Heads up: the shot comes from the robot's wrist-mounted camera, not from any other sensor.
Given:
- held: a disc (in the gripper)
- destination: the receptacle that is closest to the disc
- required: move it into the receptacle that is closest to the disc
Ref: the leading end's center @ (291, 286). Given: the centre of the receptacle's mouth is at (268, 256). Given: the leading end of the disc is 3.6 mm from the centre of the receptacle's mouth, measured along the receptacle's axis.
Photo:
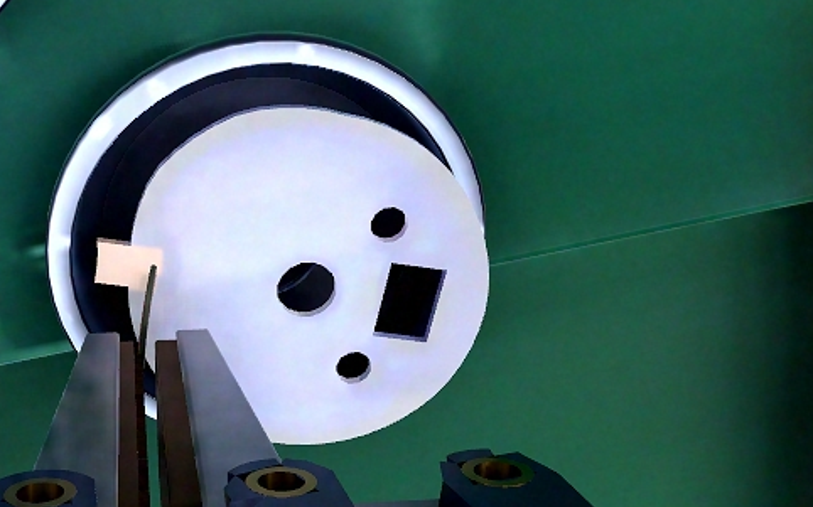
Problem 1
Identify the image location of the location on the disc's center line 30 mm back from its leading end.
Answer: (326, 385)
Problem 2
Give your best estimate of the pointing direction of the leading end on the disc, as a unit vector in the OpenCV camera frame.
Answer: [-0.07, -0.41, 0.91]
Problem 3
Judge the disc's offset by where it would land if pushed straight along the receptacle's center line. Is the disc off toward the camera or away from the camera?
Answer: away from the camera
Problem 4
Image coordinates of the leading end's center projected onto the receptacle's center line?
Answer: (271, 266)
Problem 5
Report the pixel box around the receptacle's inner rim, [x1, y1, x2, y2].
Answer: [71, 64, 457, 423]
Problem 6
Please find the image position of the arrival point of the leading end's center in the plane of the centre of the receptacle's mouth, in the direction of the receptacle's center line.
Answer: (287, 276)
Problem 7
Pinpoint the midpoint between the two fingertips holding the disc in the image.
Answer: (150, 414)
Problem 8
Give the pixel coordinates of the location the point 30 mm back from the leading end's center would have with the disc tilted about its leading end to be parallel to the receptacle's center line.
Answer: (328, 388)
